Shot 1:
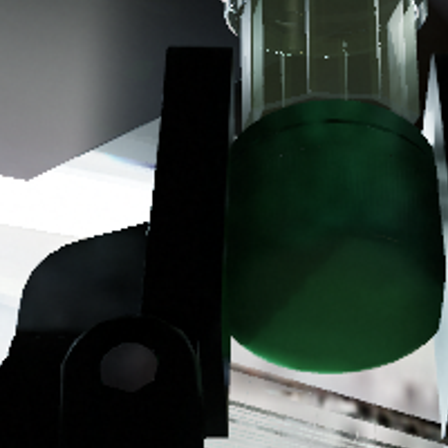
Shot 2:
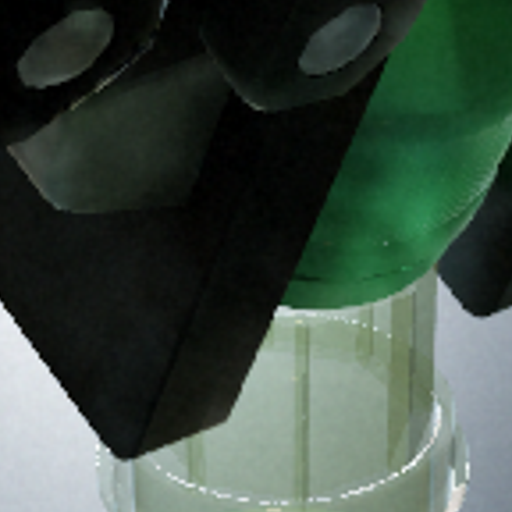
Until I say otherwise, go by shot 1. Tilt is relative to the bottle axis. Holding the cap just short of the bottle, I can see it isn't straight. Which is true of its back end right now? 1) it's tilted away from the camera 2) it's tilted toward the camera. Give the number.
2
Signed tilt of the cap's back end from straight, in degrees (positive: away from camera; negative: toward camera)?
-26°
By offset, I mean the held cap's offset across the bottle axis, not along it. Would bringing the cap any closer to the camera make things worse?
No
